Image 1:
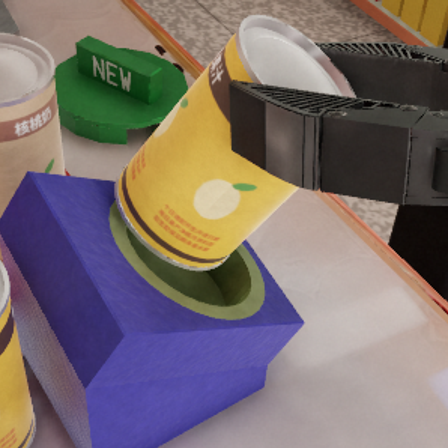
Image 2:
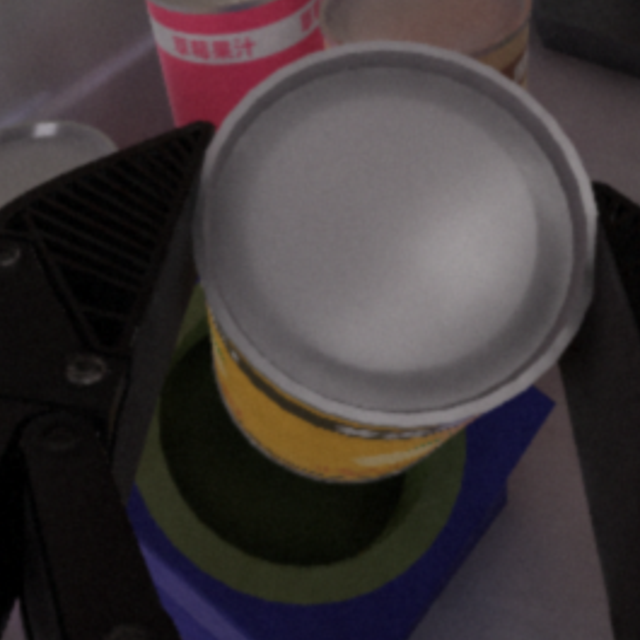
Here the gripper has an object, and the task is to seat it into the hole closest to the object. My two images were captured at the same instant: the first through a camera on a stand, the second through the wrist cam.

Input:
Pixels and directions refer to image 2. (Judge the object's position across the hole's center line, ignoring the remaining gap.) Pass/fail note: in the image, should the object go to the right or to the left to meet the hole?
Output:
To the left

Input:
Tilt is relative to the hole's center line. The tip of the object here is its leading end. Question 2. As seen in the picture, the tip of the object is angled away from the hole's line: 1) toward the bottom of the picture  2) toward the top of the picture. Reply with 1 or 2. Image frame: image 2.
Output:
2

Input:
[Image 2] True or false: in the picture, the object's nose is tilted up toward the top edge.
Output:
True

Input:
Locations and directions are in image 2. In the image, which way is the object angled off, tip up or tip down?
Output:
Tip up

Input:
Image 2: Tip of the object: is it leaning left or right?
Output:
Right.

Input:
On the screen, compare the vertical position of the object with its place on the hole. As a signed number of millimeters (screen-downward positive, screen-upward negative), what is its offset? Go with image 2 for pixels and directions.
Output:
-15 mm

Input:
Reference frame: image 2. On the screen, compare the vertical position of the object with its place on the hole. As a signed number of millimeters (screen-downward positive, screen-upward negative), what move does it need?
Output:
+15 mm
